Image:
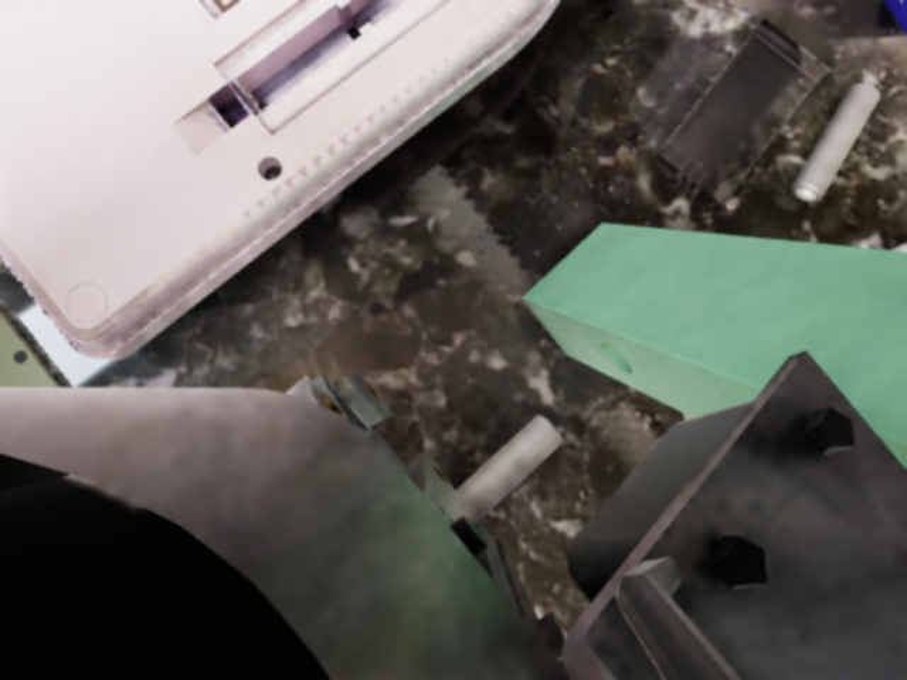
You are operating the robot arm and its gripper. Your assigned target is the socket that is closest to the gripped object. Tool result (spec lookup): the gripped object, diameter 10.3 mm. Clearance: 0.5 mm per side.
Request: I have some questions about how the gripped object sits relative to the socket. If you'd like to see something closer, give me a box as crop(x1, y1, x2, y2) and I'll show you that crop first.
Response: crop(410, 330, 660, 580)
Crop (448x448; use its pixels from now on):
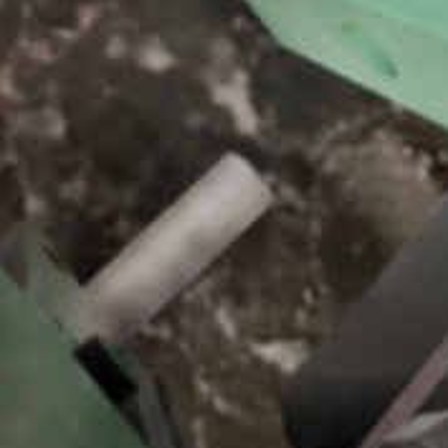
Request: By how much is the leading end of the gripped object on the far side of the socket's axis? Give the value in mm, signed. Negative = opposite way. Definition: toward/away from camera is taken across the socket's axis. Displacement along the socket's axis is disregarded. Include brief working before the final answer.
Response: Leading end at (254, 174), socket at (369, 49)
Gap along the axis ≈ 24.1 mm
Pushed straight in, it lands at (362, 69)
Its miss has a component of 18.6 px further from the camera
Scale that way ≈ 1.59 px/mm
Offset = 18.6 / 1.59 = 11.7 mm
Final answer: 11.7
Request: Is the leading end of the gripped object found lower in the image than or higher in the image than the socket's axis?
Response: lower
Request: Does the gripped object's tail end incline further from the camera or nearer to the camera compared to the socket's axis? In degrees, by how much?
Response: 2° nearer
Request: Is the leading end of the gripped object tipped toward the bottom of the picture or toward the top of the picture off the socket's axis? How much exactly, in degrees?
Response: 1° down
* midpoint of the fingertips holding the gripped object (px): (47, 363)
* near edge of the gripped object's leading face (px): (258, 171)
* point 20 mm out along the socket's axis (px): (273, 141)
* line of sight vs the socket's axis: 75°
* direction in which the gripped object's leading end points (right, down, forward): [0.75, -0.66, 0.12]
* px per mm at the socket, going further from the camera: 1.7
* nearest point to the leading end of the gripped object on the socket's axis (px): (253, 161)
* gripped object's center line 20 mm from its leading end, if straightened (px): (162, 263)
